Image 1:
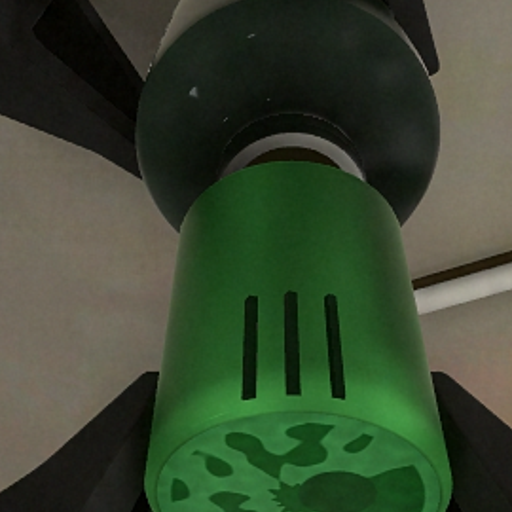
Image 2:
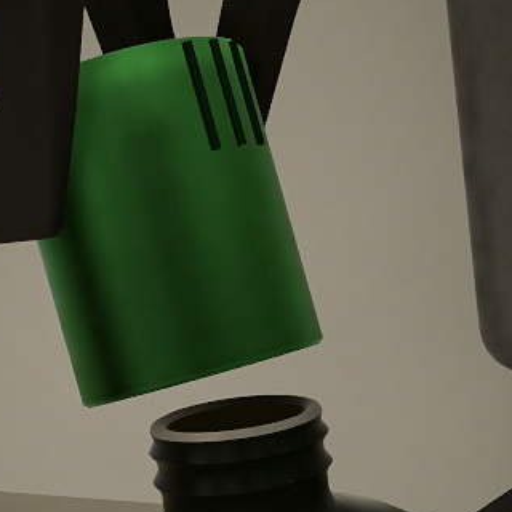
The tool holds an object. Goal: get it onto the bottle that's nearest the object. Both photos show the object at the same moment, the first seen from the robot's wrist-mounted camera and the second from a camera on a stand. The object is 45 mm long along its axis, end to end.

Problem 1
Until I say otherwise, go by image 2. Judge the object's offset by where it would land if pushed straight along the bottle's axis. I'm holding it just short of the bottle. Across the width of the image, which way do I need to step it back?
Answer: To the right.
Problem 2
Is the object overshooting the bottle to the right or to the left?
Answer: left
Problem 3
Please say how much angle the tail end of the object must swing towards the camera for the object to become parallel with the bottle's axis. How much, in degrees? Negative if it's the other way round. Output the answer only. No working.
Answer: 8
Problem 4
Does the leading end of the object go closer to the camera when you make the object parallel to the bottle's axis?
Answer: No
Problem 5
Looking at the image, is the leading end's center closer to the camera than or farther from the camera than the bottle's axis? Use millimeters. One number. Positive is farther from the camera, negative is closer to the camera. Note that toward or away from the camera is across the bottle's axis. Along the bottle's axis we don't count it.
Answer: 4
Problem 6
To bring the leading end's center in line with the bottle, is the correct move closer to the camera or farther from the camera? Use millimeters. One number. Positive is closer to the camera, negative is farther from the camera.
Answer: 4
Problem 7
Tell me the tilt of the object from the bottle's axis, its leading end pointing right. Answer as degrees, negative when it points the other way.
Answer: 8
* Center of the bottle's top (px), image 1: (291, 205)
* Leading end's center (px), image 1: (289, 250)
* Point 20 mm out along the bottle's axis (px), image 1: (296, 267)
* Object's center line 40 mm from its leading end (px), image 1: (295, 463)
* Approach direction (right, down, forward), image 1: [0.04, -0.43, 0.90]
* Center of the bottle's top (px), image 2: (234, 412)
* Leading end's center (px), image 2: (204, 374)
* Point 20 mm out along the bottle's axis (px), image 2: (216, 276)
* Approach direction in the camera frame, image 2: [0.13, 0.98, 0.16]
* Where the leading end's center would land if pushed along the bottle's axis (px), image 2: (209, 410)
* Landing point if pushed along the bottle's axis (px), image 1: (288, 234)
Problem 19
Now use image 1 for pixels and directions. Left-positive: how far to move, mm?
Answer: -1 mm
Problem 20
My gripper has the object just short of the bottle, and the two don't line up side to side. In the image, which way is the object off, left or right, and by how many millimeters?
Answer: Left, 1 mm
